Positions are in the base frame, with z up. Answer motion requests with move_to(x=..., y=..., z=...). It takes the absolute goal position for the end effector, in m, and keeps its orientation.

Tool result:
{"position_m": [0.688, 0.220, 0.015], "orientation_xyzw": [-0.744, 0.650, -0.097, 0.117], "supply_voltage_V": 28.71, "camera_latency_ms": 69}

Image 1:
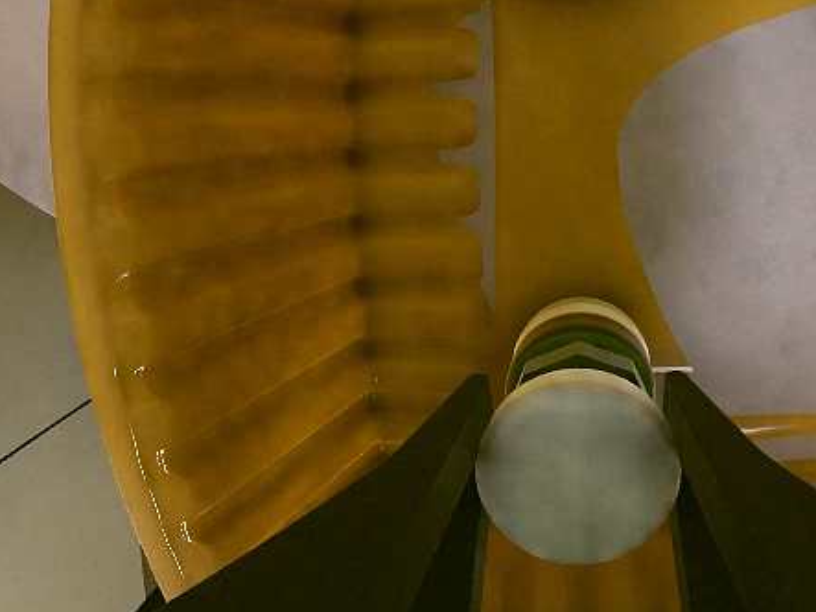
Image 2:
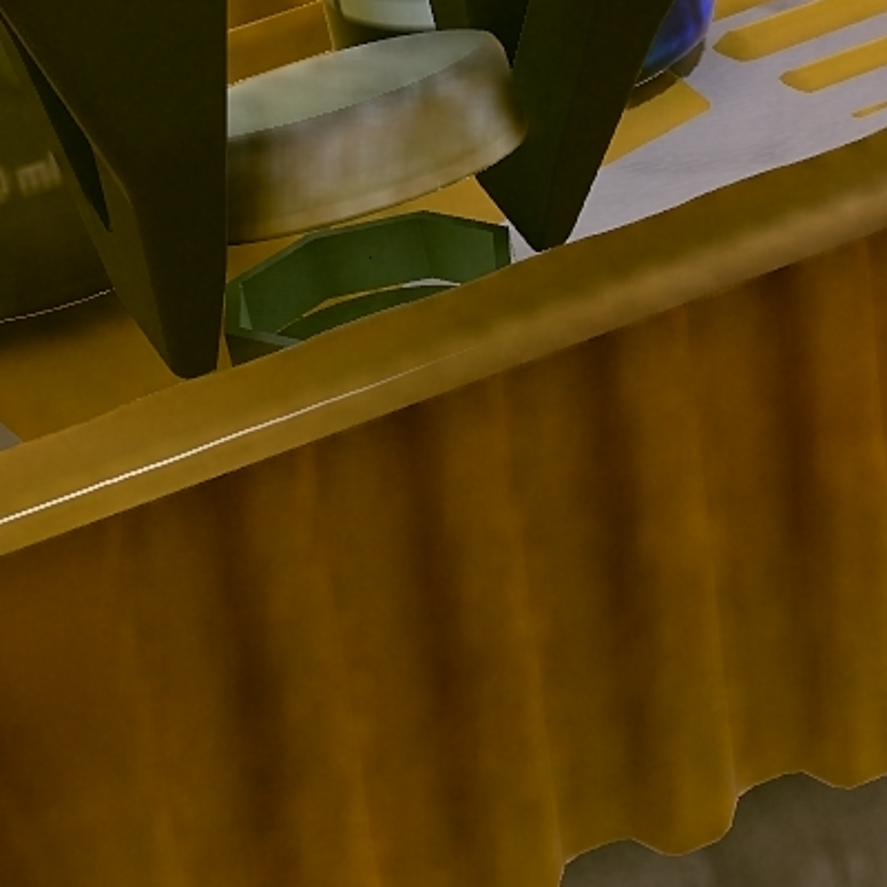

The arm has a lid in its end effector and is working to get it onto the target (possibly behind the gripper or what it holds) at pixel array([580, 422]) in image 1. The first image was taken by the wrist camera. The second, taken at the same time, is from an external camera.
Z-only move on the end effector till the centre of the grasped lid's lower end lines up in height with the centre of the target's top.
move_to(x=0.688, y=0.220, z=0.005)
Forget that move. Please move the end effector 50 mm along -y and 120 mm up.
move_to(x=0.688, y=0.170, z=0.135)
